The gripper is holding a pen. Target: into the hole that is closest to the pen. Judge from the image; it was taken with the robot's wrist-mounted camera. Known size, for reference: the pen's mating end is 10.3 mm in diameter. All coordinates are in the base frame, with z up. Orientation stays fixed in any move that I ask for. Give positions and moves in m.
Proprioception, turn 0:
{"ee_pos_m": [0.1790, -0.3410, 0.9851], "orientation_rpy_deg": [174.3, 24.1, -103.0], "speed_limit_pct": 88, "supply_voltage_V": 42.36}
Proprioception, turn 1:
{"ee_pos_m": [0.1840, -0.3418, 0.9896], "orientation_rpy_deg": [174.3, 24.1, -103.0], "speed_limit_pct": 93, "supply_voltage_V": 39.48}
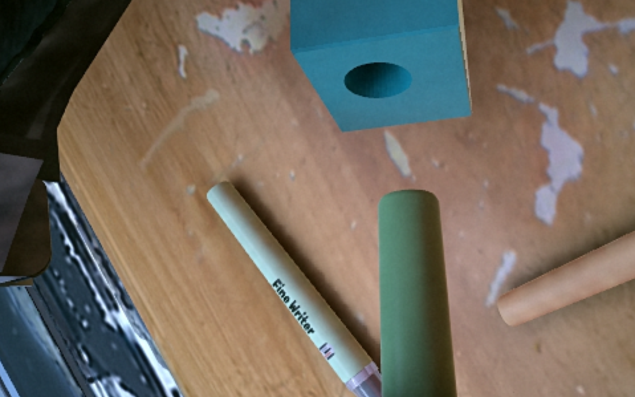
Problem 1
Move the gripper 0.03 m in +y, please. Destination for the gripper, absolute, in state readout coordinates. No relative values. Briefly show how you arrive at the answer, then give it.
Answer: Now at [0.1840, -0.3418, 0.9896]
Move by [0.0000, 0.0300, 0.0000]
x: 0.1840 + 0.0000 = 0.1840
y: -0.3418 + 0.0300 = -0.3118
z: 0.9896 + 0.0000 = 0.9896
Final answer: [0.1840, -0.3118, 0.9896]
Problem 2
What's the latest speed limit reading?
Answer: 93%
